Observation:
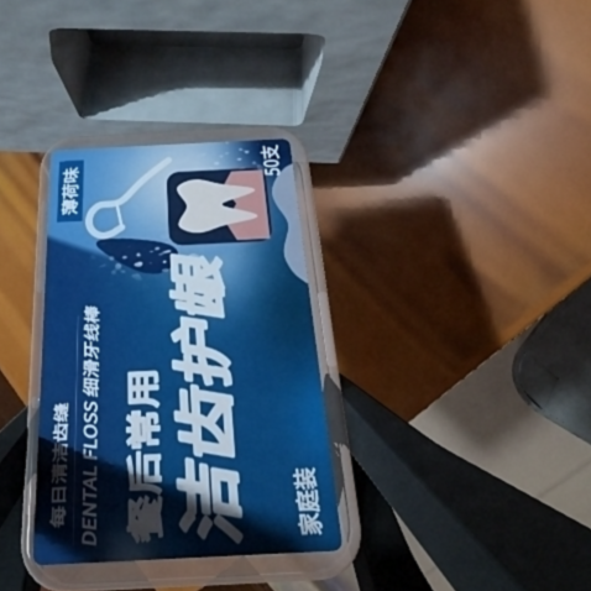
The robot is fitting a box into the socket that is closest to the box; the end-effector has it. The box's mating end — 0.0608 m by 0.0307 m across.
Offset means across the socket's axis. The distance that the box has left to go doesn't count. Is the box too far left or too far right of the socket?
left
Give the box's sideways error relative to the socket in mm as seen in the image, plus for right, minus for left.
-1.4 mm
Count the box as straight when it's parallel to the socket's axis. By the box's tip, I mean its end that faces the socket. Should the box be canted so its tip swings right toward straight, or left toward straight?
Right
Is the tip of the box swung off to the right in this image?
No.
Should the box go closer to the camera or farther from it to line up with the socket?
Closer
